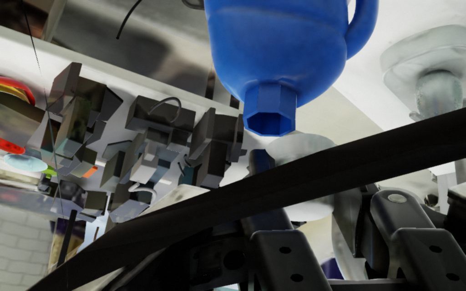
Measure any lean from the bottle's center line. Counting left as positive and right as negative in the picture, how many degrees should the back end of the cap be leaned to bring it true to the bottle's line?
6.5°
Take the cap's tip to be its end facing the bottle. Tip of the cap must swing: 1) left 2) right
2
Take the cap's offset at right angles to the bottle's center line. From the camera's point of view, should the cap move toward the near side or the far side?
Toward the near side.
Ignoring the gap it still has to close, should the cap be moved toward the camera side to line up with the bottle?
Yes
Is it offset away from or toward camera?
Away
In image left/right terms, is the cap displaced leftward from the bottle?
No
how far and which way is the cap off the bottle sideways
11.5 mm right
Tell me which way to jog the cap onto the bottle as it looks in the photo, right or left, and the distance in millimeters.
Left, 11.5 millimeters
